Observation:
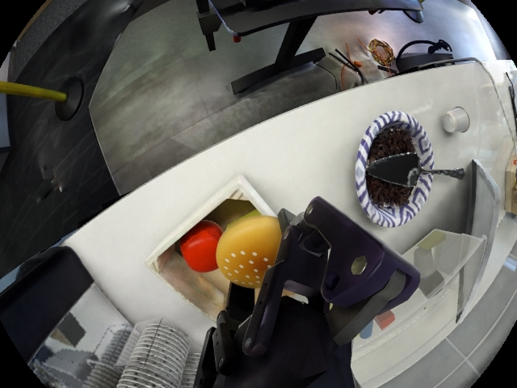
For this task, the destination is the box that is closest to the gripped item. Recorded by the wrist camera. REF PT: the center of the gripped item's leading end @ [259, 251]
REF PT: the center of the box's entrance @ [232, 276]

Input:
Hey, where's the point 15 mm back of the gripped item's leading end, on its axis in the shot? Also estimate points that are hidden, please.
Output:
[261, 263]
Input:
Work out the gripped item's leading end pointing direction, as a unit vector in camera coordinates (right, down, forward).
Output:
[-0.11, -0.36, 0.93]
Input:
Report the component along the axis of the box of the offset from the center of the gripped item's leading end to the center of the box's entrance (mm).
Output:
19 mm
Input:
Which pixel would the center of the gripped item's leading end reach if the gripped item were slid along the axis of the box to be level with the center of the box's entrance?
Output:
[257, 241]
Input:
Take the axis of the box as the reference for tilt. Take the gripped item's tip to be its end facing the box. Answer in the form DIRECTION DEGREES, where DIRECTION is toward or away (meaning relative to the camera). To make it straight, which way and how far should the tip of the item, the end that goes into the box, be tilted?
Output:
away 8
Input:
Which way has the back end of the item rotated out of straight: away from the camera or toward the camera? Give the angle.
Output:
Away from the camera, 8°
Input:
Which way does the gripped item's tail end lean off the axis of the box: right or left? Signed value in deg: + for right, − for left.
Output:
1
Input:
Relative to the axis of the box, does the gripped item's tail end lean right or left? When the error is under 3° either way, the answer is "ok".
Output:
ok
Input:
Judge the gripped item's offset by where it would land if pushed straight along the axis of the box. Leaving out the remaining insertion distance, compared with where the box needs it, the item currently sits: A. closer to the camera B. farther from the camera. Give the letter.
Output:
A
